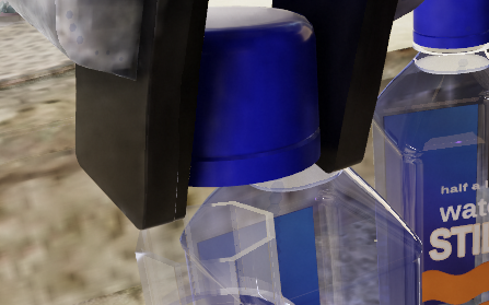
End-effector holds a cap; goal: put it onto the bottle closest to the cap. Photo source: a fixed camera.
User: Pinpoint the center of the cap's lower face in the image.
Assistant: [225, 155]

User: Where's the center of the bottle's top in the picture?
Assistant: [206, 231]

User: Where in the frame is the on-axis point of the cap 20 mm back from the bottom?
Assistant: [216, 33]

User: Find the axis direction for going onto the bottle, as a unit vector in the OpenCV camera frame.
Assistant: [0.07, 0.88, 0.48]

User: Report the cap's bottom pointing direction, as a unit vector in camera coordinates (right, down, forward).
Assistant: [0.02, 0.91, 0.41]

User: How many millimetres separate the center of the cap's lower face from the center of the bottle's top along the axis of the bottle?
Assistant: 15.6 mm

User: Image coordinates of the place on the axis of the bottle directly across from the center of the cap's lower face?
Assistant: [194, 150]

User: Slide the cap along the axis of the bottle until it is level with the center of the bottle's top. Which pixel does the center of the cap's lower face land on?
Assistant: [236, 238]

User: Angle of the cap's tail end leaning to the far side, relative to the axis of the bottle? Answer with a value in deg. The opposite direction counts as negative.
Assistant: 4

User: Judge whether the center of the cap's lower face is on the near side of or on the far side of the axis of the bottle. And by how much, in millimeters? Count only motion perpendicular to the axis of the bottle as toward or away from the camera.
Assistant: near side, 4.4 mm

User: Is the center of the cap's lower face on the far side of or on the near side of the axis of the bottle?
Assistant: near side

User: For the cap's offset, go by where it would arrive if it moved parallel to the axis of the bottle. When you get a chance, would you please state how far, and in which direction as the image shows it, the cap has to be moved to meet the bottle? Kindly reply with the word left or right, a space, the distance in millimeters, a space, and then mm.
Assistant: left 5.1 mm

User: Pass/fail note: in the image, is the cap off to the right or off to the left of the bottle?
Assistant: Off to the right
